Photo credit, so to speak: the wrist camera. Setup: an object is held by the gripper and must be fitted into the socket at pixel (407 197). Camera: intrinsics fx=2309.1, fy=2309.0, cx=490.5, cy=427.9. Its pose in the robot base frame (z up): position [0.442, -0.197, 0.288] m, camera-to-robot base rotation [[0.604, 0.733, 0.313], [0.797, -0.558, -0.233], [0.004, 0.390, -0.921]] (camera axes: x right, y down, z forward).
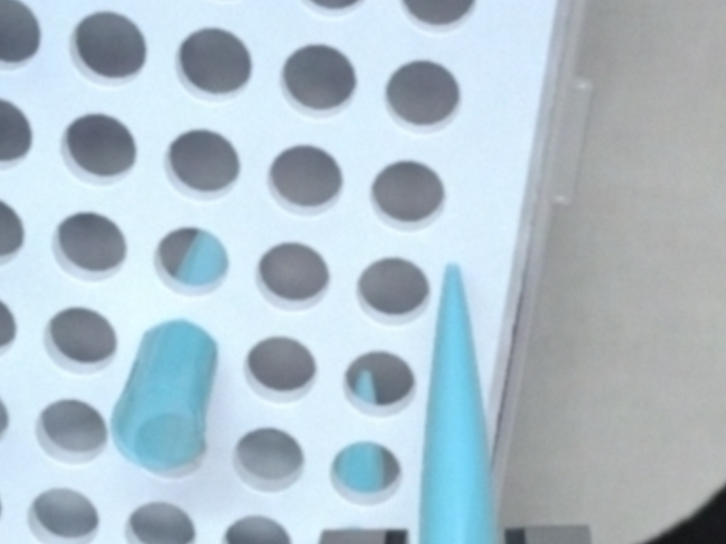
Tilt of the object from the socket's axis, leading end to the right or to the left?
left

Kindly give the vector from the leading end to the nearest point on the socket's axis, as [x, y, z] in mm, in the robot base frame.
[-8.2, 0.4, 0.0]

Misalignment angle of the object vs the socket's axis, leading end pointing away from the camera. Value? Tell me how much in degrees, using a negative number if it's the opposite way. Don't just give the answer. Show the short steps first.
If it were straight, the object would be seen about 19° from end-on
It's seen about 32° from end-on
Its rear end leans 32 - 19 = 13° further from the camera, so its leading end points nearer to the camera
Final answer: -13

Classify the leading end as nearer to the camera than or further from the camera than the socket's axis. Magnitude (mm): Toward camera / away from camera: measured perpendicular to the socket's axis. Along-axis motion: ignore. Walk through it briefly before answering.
Leading end at (452, 268), socket at (407, 197)
Gap along the axis ≈ 2.5 mm
Pushed straight in, it lands at (452, 260)
Its miss has a component of 59.6 px further from the camera
Scale that way ≈ 9.25 px/mm
Offset = 59.6 / 9.25 = 6.4 mm
Final answer: 6.4 mm further

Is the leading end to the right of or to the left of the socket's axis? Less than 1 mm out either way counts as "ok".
right

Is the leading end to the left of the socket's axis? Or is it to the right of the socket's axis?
right

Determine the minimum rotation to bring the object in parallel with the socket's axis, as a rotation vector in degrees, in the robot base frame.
[-7, -11, 0]

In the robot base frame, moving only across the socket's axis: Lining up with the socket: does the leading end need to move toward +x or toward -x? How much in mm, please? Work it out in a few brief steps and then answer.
Move to the right ≈ -5.1 mm, along [0.66, 0.75, 0.00]
Move further from the camera ≈ -6.4 mm, along [0.75, -0.66, 0.00]
x: -5.1 × 0.66 + -6.4 × 0.75 = -8.2 mm
Final answer: 8.2 mm -x

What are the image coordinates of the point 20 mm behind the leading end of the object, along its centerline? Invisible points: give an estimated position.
(454, 379)

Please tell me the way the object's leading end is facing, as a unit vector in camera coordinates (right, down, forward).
[-0.02, -0.58, 0.81]

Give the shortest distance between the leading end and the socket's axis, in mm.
8.2
